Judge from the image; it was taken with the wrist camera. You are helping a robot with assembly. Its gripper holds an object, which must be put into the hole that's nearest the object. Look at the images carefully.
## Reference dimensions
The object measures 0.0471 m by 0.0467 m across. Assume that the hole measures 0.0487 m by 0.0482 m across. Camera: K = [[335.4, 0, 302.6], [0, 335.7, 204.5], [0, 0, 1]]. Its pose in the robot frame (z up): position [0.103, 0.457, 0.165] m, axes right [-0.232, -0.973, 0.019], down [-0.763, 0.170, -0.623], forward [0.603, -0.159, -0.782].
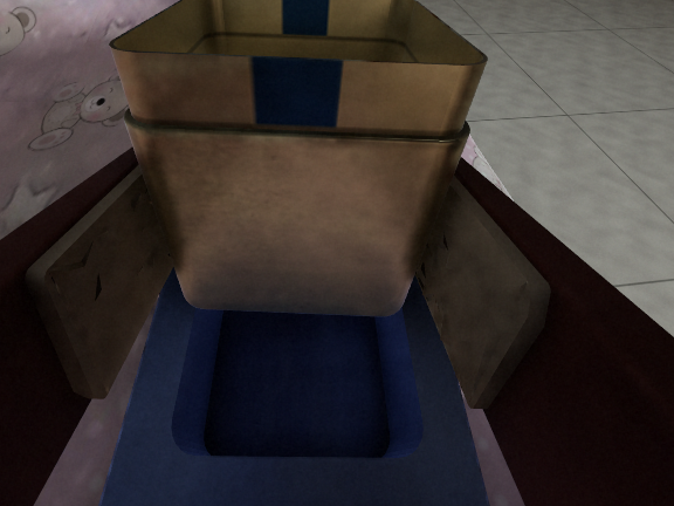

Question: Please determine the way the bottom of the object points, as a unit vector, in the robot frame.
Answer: [-0.18, 0.06, -0.98]

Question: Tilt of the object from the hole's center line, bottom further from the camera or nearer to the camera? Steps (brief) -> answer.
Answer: If it were straight, the object would be seen about 34° from end-on
It's seen about 45° from end-on
Its top leans 45 - 34 = 11° further from the camera, so its bottom points nearer to the camera
Answer: Nearer

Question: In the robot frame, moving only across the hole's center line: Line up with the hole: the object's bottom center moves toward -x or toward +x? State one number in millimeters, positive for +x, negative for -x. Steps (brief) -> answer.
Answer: Move to the right ≈ 0.8 mm, along [-0.24, -0.97, 0.00]
Move further from the camera ≈ -21.6 mm, along [0.97, -0.24, 0.00]
x: 0.8 × -0.24 + -21.6 × 0.97 = -21.1 mm
Answer: -21.1

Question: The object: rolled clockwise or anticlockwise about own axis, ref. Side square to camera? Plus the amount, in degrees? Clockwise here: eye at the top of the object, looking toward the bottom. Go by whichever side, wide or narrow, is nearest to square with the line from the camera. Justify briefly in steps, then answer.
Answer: Across its bottom, its midline runs from (205, 228) to (389, 236)
Square to the camera, that would run from (204, 230) to (389, 234)
So it's rolled about 1° clockwise
Answer: Clockwise, 1°

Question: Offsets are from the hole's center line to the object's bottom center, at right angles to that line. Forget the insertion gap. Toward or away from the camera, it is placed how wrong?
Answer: Too far away from the camera

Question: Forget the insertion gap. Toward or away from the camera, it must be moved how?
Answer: Toward the camera

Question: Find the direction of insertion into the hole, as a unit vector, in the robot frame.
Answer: [0.00, 0.00, -1.00]

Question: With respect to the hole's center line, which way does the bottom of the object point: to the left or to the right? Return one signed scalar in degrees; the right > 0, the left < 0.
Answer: -1

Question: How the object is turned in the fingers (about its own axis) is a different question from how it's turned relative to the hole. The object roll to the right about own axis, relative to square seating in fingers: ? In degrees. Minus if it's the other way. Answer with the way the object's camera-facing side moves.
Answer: -1

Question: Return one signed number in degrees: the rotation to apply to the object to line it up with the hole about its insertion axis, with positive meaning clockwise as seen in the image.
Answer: -2

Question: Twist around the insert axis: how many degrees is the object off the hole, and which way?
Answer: 2°, clockwise

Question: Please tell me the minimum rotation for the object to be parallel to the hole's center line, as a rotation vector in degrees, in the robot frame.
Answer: [-3, -11, 0]

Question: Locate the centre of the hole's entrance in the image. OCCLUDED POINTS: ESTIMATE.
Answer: (299, 324)

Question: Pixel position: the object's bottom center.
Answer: (297, 232)

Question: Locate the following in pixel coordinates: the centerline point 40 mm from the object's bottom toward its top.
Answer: (301, 73)

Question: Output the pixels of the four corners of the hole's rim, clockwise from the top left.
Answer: (211, 234), (389, 237), (429, 458), (164, 455)

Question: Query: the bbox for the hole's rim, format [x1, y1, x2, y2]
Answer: [164, 234, 429, 458]

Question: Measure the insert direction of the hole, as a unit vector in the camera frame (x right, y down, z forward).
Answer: [-0.02, 0.62, 0.78]

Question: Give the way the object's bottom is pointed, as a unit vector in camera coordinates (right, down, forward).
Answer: [-0.03, 0.76, 0.65]

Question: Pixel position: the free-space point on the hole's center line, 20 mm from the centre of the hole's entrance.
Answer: (300, 286)

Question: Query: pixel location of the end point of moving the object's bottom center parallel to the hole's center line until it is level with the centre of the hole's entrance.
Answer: (297, 243)

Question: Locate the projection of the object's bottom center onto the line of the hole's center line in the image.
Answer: (299, 316)

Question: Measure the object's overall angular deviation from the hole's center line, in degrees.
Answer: 11°
